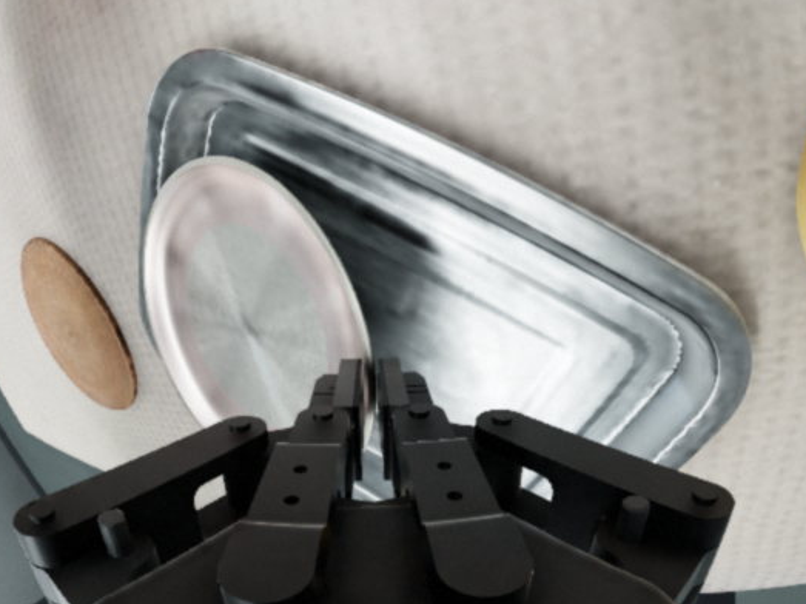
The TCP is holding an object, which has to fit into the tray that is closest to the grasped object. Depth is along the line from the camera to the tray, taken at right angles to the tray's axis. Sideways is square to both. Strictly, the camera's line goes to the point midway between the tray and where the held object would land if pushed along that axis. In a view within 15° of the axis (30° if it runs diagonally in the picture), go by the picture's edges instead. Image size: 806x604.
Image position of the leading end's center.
(248, 329)
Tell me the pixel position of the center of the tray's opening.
(364, 361)
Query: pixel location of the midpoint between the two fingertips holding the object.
(370, 396)
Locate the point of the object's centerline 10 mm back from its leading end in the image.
(230, 337)
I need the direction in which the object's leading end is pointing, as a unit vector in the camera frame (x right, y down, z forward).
[0.58, -0.23, 0.78]
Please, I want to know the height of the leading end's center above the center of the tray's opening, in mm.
13.8
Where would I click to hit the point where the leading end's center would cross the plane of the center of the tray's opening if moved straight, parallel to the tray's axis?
(267, 314)
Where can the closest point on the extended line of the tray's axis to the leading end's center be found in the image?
(348, 380)
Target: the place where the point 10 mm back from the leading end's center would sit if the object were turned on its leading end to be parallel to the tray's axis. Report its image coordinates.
(233, 342)
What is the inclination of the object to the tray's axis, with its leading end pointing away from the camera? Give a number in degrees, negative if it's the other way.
-0.4
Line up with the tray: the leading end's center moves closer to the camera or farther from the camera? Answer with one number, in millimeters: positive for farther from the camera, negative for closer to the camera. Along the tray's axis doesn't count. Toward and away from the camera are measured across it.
-21.6
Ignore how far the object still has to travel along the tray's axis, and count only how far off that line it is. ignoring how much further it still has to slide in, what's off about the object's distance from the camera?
it's too far
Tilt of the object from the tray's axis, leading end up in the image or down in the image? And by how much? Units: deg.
13.6° down
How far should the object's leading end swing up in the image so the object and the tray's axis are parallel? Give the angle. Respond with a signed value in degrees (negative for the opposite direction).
+13.6
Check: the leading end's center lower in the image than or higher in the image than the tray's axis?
Higher
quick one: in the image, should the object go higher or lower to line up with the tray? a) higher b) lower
b
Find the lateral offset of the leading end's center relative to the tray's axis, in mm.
47.4
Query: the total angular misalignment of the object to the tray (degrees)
13.6
